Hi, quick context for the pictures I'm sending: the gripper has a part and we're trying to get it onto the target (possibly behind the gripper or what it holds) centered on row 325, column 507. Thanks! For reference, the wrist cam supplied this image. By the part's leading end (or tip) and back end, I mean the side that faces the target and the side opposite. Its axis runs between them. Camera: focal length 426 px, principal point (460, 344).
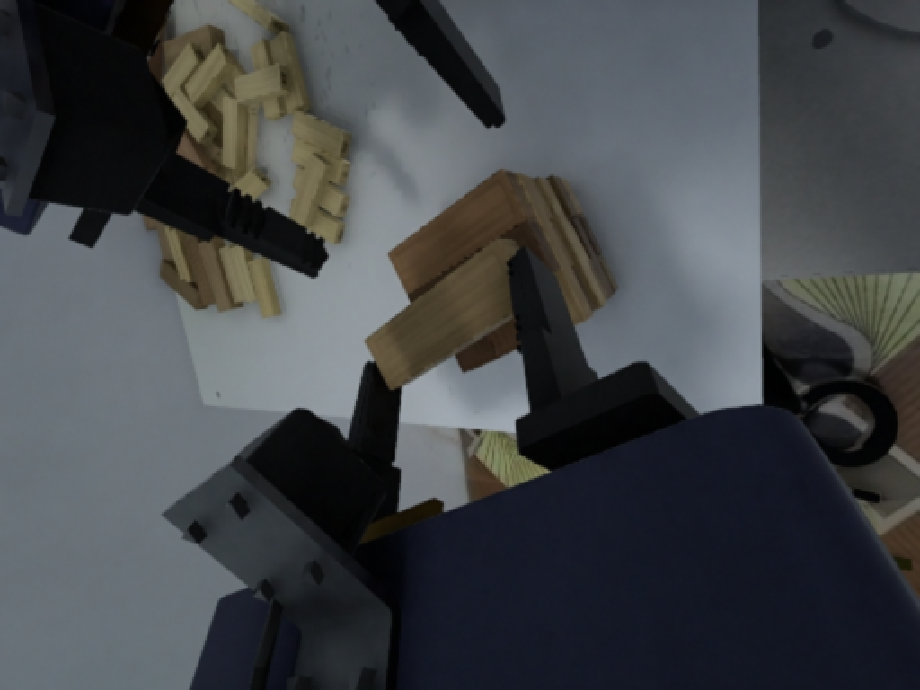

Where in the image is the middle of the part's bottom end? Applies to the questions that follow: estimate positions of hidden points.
(456, 318)
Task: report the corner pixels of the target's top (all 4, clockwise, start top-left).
(477, 312), (517, 291), (540, 339), (498, 358)
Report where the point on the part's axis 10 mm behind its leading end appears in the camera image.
(442, 321)
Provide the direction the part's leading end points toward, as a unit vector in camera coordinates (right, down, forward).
[0.50, -0.17, 0.85]
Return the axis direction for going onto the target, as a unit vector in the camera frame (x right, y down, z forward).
[0.49, -0.22, 0.84]
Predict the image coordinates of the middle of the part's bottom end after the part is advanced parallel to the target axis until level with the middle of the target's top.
(501, 303)
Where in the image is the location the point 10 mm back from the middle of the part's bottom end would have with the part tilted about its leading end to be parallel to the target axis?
(442, 323)
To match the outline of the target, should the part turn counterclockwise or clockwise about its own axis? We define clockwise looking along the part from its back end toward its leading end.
clockwise
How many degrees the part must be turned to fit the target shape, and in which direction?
5.8° clockwise
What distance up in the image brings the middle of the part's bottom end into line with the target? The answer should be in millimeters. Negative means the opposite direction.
-10.3
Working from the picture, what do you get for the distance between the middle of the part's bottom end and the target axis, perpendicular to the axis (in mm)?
10.4 mm
